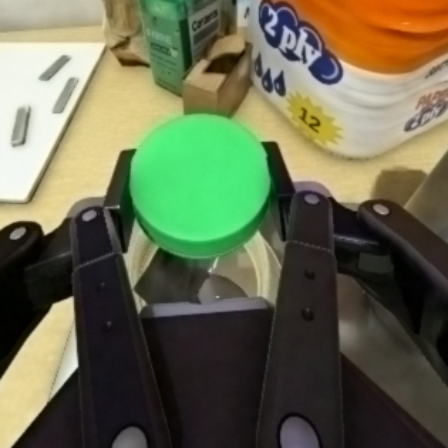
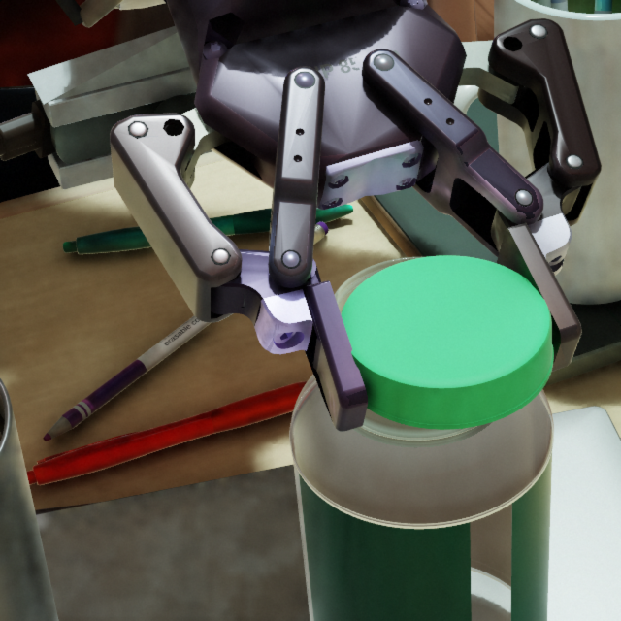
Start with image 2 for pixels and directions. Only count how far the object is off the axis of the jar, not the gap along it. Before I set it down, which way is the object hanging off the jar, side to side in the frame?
Right
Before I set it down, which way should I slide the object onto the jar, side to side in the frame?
Left
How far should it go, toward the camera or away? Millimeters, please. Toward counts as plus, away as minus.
-26.4 mm
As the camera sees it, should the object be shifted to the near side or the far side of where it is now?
the far side
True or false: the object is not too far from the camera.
True
